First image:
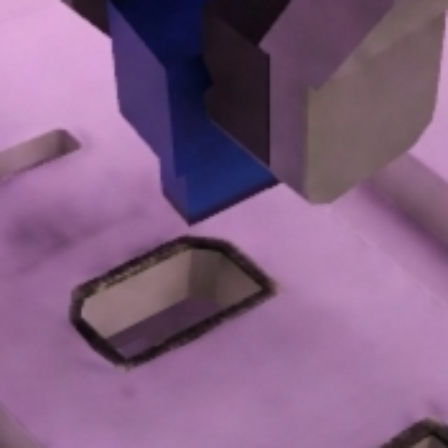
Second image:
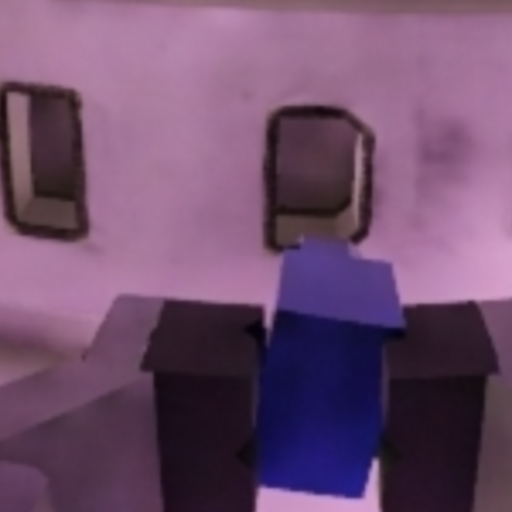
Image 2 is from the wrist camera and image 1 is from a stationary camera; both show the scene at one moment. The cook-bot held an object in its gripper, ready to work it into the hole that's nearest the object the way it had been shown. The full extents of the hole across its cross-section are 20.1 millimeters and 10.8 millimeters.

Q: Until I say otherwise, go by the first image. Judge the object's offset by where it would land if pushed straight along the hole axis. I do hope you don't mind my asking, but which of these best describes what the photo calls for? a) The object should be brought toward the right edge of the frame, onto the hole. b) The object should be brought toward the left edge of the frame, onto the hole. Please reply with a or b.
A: b
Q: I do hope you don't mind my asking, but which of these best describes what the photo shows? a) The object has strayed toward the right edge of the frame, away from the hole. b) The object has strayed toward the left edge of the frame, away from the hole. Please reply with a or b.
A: a
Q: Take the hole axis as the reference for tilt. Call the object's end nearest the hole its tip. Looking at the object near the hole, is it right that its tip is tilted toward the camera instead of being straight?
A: No
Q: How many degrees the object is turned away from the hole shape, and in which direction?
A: 7° clockwise
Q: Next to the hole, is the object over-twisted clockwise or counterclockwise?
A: clockwise
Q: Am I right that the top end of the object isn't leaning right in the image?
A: Yes
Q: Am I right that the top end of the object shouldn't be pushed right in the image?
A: No
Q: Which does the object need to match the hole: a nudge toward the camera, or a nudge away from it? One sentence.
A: It needs a nudge toward the camera.
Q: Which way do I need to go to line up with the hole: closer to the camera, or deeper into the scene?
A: Closer to the camera.
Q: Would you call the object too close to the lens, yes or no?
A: No
